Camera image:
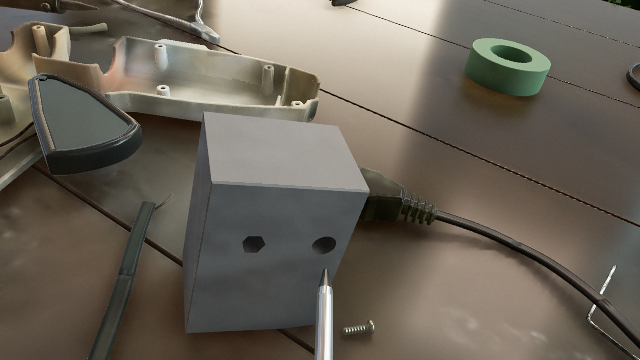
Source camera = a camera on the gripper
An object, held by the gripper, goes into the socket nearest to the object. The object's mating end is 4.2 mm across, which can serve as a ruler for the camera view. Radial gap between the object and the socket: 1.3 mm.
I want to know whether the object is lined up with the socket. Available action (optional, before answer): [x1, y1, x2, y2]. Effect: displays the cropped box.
[270, 200, 430, 360]
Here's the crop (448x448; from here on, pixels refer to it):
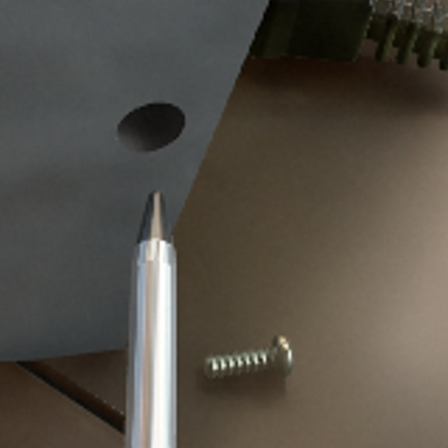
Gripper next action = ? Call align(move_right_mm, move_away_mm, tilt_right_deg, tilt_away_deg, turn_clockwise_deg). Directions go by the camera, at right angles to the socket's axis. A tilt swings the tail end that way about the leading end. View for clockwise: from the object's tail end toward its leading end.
align(1.6, -4.8, 15, 4, 0)
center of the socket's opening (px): [151, 127]
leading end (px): [155, 194]
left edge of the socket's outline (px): [117, 139]
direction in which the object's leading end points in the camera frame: [0.02, -0.63, 0.78]
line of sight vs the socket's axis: 49°
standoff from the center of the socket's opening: 4 mm
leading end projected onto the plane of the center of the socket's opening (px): [145, 163]
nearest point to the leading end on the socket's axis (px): [161, 159]
